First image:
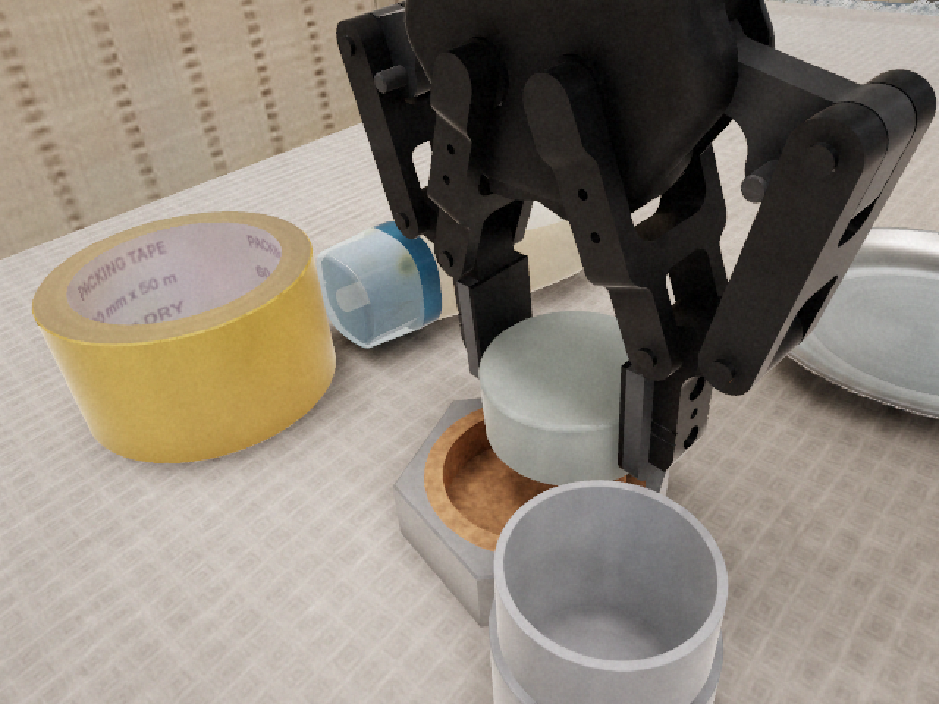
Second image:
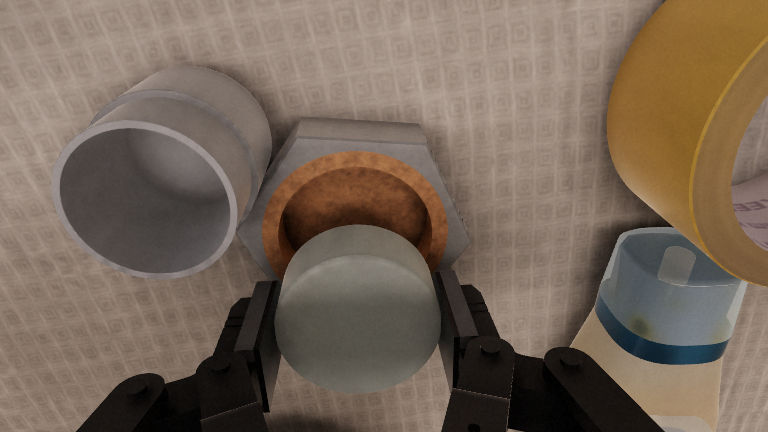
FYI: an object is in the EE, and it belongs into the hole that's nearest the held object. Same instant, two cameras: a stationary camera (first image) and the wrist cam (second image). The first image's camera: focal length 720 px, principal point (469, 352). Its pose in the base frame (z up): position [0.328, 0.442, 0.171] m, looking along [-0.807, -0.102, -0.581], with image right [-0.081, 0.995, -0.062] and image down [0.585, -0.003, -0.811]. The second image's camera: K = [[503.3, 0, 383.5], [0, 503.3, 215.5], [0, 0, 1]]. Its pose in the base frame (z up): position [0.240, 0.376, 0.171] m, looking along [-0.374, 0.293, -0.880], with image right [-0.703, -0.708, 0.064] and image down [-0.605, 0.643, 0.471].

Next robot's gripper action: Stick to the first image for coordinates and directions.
Swing the object's back end 2° right and 3° farther from the camera, pivoting on its leading end. Move the object 11.3 mm left and 12.0 mm closer to the camera. Then push it straight in.
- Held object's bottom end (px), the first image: (572, 420)
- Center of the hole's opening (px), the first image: (533, 468)
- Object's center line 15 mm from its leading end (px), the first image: (571, 382)
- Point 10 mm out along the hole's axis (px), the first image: (532, 443)
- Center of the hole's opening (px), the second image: (356, 238)
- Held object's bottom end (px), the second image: (358, 291)
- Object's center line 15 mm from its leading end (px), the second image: (358, 317)
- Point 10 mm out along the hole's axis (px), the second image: (356, 253)
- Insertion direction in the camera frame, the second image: [-0.06, -0.47, 0.88]
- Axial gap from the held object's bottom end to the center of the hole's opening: 8.3 mm
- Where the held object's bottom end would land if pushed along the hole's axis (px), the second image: (357, 277)
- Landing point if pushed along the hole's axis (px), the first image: (571, 441)
